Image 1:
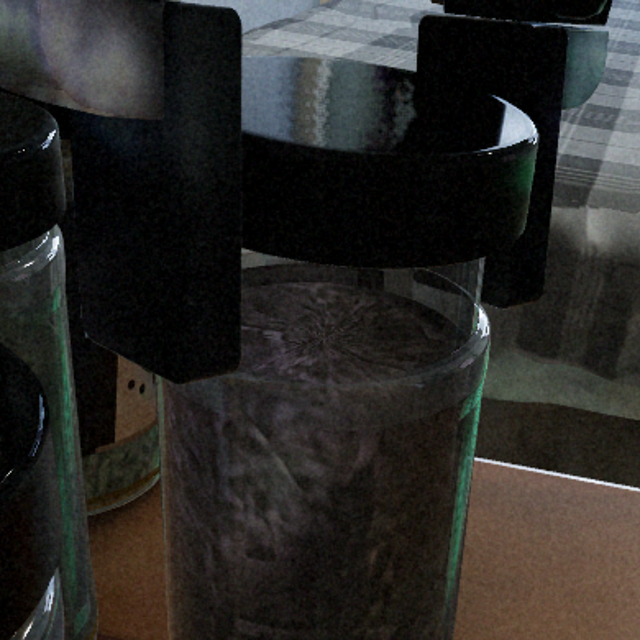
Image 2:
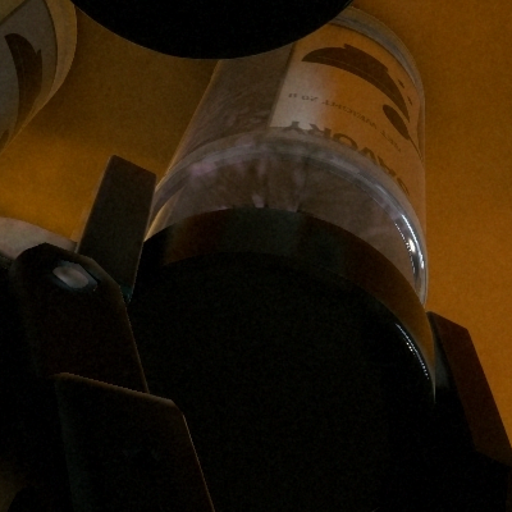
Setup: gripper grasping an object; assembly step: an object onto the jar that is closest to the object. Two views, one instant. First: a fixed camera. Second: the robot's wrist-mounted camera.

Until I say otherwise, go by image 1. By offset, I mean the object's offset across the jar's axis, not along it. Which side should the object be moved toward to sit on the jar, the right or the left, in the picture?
left
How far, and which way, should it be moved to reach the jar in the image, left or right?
1.9 mm left
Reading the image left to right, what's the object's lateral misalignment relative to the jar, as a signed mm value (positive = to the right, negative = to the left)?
+1.9 mm
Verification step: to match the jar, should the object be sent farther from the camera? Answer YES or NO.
YES
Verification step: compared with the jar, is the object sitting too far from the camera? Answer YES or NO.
NO
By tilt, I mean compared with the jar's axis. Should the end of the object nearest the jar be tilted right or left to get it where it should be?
right
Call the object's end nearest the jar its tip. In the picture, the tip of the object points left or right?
left
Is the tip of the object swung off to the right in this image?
No.
